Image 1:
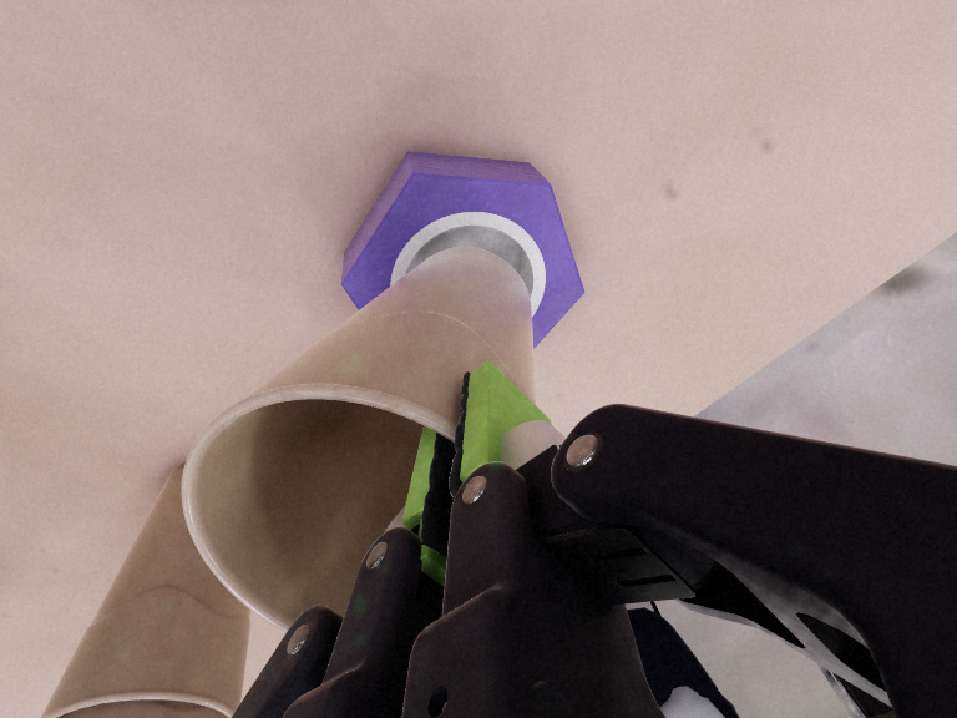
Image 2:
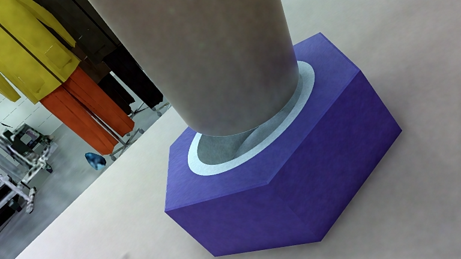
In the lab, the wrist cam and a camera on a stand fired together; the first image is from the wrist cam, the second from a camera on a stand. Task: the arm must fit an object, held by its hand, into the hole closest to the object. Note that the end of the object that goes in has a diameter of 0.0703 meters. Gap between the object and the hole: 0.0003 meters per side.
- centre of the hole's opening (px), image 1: (469, 289)
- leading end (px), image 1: (468, 308)
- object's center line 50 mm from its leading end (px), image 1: (448, 350)
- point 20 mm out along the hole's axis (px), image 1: (476, 307)
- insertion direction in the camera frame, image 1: [-0.18, -0.58, 0.80]
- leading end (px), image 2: (239, 91)
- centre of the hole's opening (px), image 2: (247, 114)
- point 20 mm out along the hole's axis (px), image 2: (224, 88)
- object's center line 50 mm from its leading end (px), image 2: (200, 13)
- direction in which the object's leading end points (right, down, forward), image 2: [0.37, 0.66, 0.66]
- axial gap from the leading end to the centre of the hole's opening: 1.23 cm
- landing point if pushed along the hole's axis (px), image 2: (253, 107)
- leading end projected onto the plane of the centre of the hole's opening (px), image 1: (464, 297)

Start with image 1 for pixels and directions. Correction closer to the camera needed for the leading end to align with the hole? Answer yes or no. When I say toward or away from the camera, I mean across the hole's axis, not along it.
yes

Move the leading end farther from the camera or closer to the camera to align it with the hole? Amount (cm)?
closer, 0.40 cm

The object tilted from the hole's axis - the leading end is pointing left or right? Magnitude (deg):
right, 16°

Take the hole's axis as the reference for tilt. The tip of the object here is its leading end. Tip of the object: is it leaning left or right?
Right.

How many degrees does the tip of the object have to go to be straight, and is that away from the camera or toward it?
14°, toward the camera

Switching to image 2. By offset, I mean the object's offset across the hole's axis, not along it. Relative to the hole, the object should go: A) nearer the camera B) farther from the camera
A

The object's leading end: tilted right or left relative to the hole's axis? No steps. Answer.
left
